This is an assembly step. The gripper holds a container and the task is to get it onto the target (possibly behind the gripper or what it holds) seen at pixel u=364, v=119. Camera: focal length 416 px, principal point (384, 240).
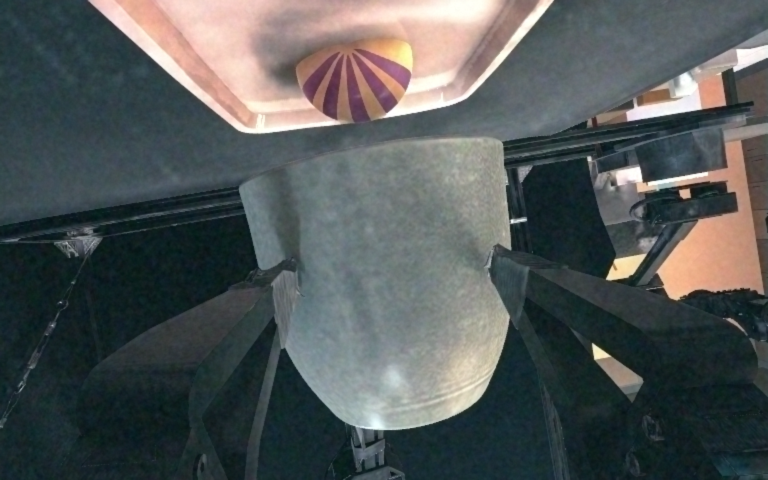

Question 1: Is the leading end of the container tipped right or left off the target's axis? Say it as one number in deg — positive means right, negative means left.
0.3
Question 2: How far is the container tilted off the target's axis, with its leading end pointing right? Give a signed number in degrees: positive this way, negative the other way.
0.3
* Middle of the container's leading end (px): (372, 168)
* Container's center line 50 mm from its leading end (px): (389, 269)
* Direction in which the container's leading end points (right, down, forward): [-0.16, -0.99, -0.02]
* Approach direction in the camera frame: [-0.17, -0.99, -0.02]
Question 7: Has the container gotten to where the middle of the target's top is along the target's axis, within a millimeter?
No
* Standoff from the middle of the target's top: 2.45 cm
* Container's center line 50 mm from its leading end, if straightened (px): (390, 269)
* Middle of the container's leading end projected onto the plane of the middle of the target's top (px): (364, 118)
